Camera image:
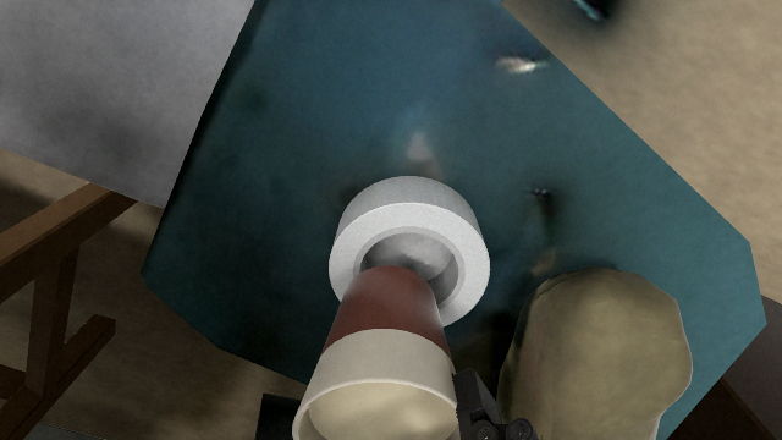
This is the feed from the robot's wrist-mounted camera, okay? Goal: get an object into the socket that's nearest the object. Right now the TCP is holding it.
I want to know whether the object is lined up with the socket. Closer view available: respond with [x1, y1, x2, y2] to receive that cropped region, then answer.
[240, 150, 530, 440]
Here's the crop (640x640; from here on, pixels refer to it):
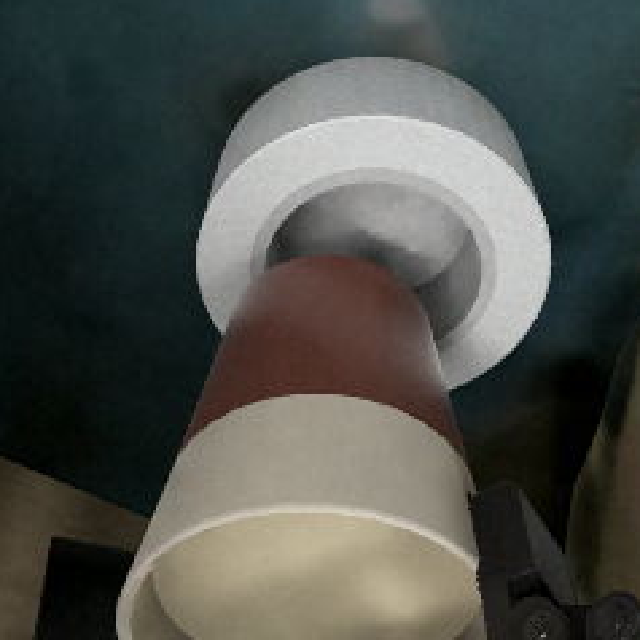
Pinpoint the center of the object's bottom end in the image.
[329, 328]
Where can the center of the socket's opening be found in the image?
[372, 275]
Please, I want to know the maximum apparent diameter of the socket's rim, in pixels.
217
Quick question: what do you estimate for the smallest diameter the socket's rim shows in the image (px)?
176
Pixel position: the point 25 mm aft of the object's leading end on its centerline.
[325, 408]
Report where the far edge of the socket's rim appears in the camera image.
[370, 358]
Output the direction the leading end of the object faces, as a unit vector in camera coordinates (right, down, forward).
[0.03, -0.47, 0.88]
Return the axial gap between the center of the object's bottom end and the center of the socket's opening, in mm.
9.6
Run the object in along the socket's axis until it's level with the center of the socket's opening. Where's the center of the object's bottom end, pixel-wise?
[330, 302]
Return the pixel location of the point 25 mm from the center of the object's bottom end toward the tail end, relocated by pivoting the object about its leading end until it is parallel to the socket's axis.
[326, 409]
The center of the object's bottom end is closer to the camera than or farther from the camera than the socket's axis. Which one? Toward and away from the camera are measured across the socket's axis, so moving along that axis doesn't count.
Farther
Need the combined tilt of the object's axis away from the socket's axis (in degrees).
1
